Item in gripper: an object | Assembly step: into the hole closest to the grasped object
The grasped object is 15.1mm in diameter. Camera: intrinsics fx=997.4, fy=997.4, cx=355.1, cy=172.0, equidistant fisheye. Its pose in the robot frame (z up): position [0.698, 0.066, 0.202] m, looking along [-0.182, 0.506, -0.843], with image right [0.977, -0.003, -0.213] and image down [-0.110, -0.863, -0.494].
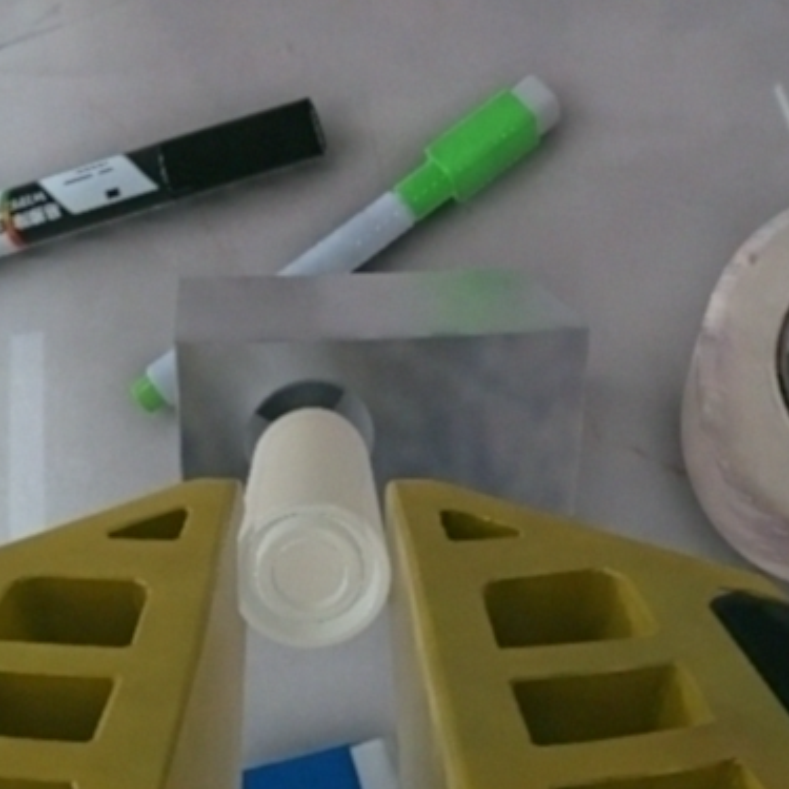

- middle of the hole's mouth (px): x=310, y=439
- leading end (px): x=311, y=464
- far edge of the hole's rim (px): x=324, y=495
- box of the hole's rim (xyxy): [244, 378, 373, 496]
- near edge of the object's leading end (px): x=297, y=409
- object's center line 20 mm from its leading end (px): x=310, y=510
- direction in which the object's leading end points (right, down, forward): [-0.04, 0.03, 1.00]
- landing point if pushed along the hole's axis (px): x=309, y=455
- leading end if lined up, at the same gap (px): x=312, y=448
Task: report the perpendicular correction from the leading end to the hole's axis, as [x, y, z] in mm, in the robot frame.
[0.4, 1.8, 1.4]
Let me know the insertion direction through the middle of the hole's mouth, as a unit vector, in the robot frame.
[-0.31, 0.63, -0.72]
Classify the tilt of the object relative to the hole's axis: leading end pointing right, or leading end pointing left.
right
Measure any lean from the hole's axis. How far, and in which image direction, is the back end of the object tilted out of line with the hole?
4° to the left
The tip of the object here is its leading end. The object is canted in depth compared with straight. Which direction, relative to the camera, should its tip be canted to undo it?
Toward the camera
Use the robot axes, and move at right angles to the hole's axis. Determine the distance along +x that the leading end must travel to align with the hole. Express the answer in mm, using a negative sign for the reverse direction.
+0.4
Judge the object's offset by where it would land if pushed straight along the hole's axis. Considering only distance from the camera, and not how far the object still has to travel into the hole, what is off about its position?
It is too far from the camera
